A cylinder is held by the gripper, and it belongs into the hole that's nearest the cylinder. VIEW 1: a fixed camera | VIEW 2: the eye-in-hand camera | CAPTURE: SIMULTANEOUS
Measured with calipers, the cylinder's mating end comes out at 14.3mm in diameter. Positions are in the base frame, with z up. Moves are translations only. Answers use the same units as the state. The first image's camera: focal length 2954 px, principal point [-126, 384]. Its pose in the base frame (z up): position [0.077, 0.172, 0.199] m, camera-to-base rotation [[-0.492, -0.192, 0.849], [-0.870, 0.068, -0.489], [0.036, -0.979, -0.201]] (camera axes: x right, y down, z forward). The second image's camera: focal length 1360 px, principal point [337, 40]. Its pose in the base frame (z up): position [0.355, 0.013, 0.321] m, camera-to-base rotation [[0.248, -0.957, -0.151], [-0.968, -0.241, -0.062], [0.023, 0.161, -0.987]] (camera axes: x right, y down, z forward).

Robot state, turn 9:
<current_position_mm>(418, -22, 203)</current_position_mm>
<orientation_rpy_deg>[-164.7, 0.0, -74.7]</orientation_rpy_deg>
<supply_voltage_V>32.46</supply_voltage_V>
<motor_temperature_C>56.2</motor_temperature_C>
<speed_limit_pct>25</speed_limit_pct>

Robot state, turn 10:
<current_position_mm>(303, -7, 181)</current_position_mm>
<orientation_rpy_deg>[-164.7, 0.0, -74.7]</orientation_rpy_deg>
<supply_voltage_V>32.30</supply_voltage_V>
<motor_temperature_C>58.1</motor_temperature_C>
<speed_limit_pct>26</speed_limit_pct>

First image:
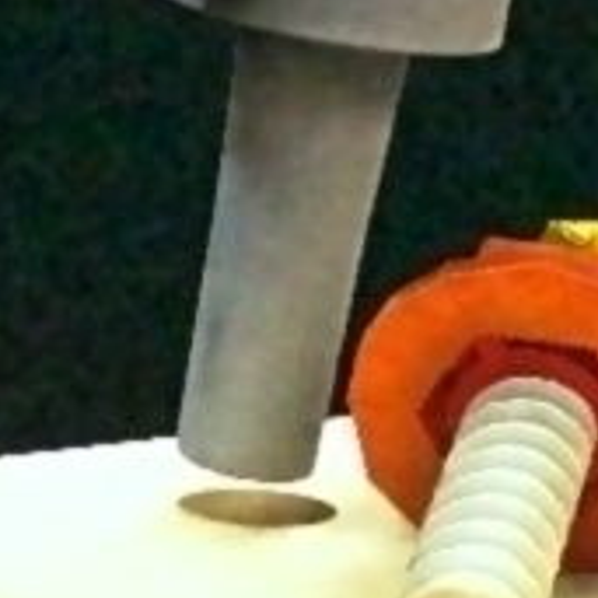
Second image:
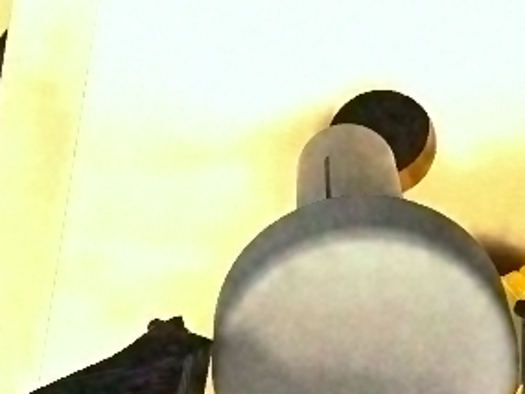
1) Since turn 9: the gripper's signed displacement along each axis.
(-115, 15, -22)

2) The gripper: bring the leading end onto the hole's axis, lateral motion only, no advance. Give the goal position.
(306, -12, 181)

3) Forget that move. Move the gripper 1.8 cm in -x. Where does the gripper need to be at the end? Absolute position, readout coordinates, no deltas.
(285, -7, 181)
